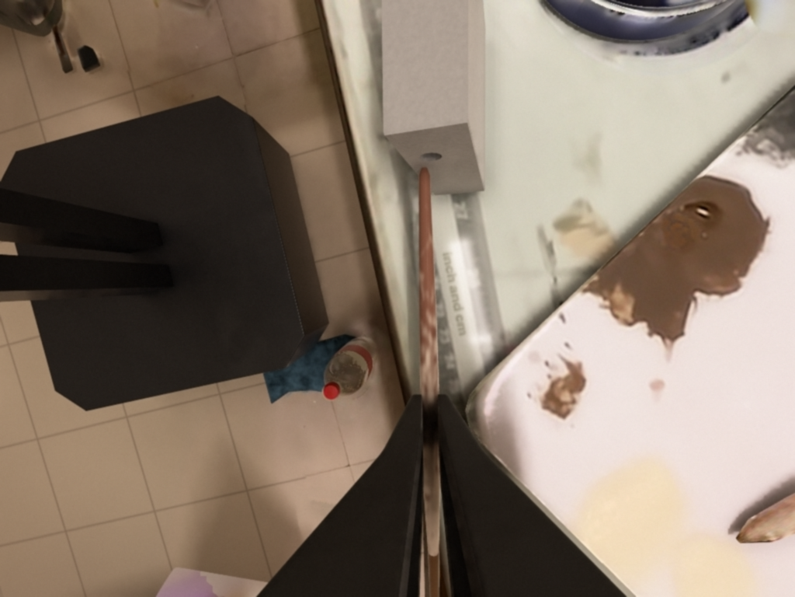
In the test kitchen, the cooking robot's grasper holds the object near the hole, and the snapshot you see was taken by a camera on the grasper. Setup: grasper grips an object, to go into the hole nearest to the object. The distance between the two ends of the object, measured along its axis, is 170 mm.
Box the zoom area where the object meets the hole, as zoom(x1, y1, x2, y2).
zoom(330, 150, 490, 310)
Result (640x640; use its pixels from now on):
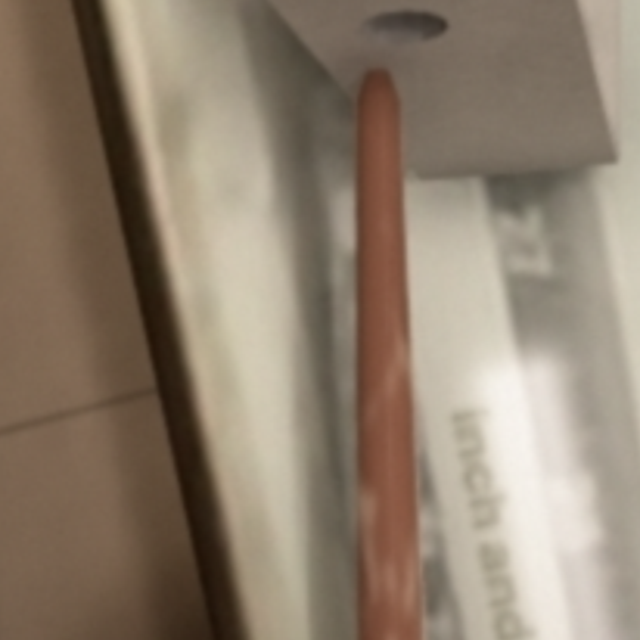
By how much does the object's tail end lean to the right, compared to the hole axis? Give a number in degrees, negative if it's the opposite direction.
1
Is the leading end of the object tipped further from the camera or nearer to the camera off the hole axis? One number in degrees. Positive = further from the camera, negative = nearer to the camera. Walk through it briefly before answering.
If it were straight, the object would be seen about 72° from end-on
It's seen about 80° from end-on
Its tail end leans 80 - 72 = 8° further from the camera, so its leading end points nearer to the camera
So: -8
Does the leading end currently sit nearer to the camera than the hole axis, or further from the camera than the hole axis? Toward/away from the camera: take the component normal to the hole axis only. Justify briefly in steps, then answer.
Leading end at (377, 71), hole at (402, 28)
Gap along the axis ≈ 0.2 mm
Pushed straight in, it lands at (377, 68)
Its miss has a component of 38.8 px further from the camera
Scale that way ≈ 5.25 px/mm
Offset = 38.8 / 5.25 = 7.4 mm
So: Further
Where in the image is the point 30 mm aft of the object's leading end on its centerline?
(387, 497)
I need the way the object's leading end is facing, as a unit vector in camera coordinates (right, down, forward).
[-0.04, -0.98, -0.19]
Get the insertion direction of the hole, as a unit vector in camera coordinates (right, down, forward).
[-0.01, -1.00, -0.05]
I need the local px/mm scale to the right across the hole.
15.6
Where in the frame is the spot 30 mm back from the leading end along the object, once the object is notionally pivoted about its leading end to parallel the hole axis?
(379, 500)
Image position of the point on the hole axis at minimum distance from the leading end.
(402, 31)
